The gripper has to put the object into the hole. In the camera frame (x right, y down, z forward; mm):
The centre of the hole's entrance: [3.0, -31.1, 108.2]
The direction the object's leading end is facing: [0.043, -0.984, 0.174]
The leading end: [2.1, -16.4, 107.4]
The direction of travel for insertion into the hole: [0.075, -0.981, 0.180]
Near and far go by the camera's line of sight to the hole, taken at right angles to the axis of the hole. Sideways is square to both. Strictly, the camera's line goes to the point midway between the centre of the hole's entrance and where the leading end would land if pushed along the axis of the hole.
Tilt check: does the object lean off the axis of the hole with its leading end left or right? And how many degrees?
left, 2°

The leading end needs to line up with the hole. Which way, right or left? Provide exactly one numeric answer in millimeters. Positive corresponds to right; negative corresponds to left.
0

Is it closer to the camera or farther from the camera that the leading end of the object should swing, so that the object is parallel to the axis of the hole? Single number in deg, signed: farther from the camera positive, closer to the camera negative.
0

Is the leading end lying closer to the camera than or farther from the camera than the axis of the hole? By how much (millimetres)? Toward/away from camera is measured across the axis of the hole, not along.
farther, 2 mm
